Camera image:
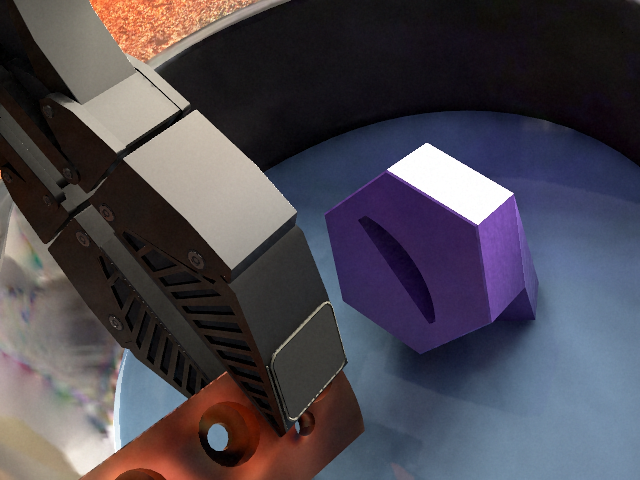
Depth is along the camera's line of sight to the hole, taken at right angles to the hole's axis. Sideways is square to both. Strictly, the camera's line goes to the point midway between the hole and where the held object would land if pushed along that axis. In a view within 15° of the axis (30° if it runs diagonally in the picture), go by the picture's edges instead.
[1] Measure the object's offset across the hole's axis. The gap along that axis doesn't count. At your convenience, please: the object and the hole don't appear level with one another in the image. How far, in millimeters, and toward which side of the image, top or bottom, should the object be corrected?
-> Toward the top, 9.6 mm
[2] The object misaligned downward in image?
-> Yes
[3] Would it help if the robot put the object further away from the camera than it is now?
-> No
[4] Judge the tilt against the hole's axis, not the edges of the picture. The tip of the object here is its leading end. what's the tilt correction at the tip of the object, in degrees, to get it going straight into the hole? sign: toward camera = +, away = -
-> -5.0°
